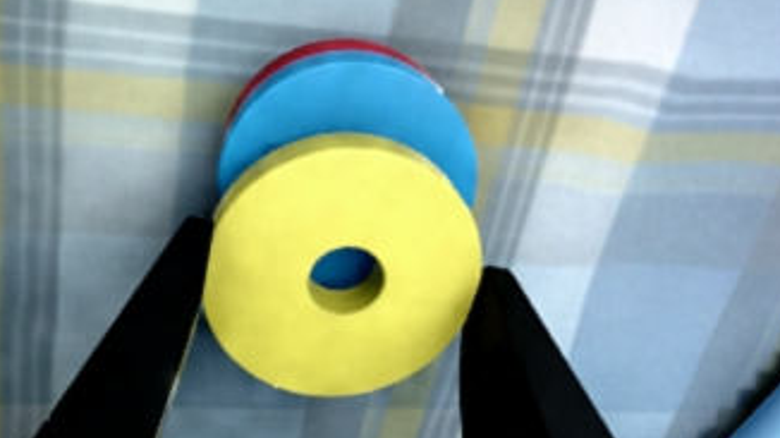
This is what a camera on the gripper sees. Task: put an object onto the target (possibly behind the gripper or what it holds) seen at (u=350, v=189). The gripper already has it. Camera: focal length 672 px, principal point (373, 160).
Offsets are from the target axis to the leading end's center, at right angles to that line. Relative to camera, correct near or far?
Near
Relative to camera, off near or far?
Far
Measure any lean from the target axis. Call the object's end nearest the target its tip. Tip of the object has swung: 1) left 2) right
1
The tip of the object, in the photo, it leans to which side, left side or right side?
left
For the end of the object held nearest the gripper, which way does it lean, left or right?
right
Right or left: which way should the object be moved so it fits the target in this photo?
right
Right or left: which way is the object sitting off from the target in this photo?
left
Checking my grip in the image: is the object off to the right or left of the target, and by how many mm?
Left, 4.1 mm
